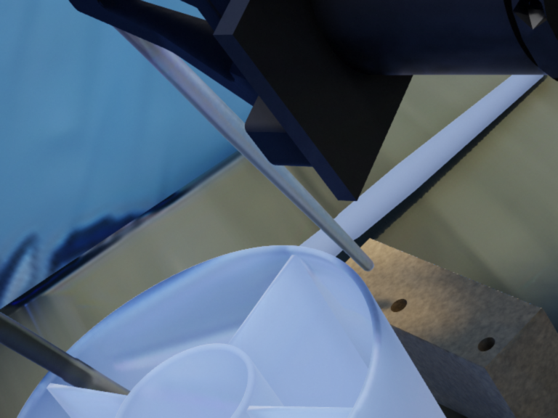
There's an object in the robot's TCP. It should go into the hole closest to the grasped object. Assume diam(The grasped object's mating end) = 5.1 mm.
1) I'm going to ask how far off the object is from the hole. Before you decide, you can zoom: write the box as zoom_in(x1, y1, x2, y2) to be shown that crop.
zoom_in(300, 200, 470, 370)
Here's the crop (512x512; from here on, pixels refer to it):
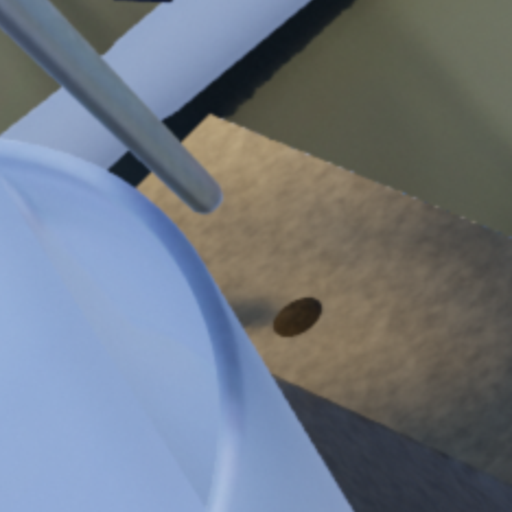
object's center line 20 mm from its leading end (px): [103, 93]

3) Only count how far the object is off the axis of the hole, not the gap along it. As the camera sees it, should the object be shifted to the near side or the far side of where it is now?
the far side

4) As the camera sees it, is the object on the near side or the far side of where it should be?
the near side
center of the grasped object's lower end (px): [213, 205]
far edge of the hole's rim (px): [288, 303]

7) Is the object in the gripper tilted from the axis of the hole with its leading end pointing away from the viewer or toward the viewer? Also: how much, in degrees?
away, 2°

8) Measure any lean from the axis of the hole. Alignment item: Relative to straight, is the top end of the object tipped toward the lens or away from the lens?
The top end is tipped 2° toward the lens.

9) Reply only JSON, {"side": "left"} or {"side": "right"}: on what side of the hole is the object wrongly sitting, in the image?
{"side": "left"}

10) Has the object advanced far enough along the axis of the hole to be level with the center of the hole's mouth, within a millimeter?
no

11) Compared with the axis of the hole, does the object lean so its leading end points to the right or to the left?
right
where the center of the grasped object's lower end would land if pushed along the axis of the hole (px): [296, 333]
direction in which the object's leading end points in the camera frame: [0.59, 0.59, 0.54]
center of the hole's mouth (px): [297, 317]
